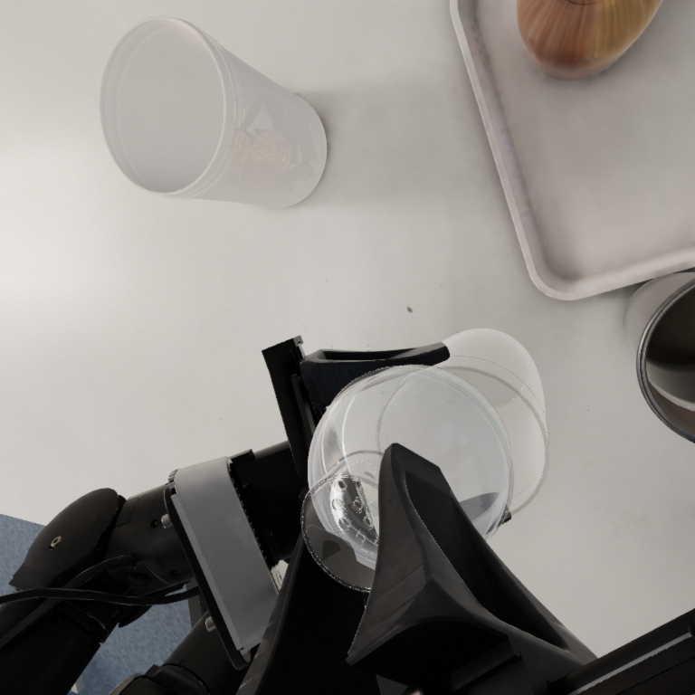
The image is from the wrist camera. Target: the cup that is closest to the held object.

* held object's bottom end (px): (419, 449)
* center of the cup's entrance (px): (456, 447)
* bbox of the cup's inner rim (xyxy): [379, 369, 545, 521]
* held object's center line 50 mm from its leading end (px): (382, 497)
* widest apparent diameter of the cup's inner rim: 170 px
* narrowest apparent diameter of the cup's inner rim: 147 px
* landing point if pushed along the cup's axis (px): (429, 430)

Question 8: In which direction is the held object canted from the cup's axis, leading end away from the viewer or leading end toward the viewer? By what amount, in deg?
away, 3°

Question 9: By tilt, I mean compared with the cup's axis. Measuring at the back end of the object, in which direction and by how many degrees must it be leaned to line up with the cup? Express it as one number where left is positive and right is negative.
-4°

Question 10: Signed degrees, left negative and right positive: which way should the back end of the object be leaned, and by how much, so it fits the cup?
+4°

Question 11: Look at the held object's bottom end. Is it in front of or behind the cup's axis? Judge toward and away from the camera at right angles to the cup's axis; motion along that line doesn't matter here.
in front

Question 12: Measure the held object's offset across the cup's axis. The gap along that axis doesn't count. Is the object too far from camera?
No
